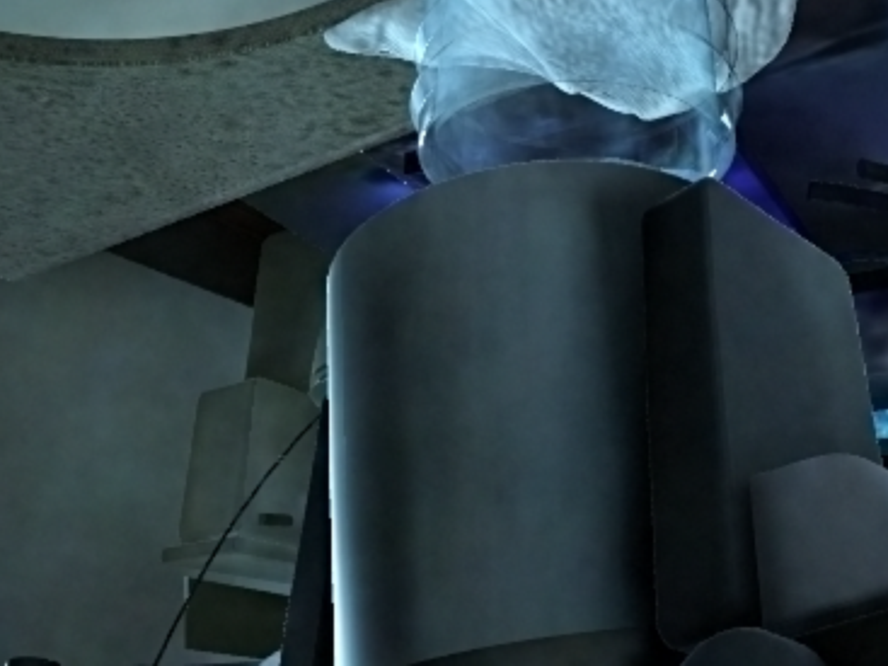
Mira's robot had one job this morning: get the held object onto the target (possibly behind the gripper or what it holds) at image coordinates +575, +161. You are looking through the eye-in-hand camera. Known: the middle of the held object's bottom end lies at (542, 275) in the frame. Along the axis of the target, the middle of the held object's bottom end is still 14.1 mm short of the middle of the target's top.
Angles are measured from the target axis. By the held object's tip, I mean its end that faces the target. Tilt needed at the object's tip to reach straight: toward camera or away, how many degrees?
Toward, 5.7°
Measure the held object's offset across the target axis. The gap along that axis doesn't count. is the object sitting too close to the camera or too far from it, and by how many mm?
too close to the camera, 1.6 mm
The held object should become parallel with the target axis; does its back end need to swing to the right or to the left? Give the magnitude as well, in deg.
Left, 5.6 deg
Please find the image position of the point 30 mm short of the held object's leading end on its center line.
(572, 574)
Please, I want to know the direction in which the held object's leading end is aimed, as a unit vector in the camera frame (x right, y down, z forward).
[-0.11, -0.84, 0.53]
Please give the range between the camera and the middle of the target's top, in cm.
12.5 cm
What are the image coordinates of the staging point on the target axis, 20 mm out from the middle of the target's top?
(576, 335)
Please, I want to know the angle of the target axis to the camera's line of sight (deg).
61.3 deg
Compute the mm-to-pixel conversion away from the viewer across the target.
4.4
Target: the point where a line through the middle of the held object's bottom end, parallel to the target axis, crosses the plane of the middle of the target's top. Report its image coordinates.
(543, 153)
